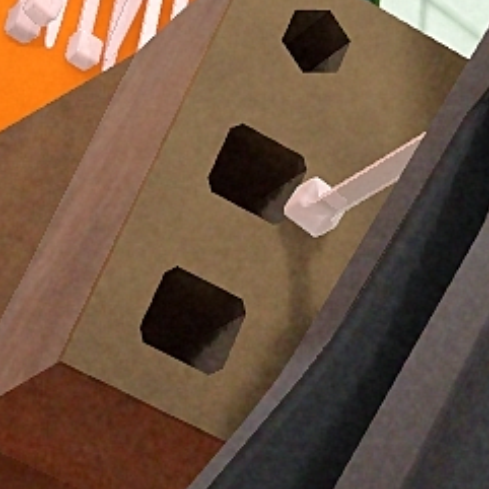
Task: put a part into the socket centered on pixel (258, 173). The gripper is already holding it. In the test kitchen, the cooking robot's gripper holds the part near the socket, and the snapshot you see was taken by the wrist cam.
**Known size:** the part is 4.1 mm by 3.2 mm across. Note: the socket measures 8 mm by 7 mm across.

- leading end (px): (306, 213)
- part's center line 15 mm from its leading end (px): (377, 169)
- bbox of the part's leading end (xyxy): [278, 185, 332, 241]
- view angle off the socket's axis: 27°
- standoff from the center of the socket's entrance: 1 mm
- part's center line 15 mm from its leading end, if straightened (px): (379, 169)
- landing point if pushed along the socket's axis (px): (301, 215)
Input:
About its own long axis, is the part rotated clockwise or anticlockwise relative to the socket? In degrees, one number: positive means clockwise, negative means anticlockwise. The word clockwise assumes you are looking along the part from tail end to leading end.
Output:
10
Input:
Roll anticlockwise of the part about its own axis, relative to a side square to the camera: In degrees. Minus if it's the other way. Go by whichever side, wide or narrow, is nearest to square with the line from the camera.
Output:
25
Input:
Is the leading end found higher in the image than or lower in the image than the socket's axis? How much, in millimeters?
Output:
3 mm lower
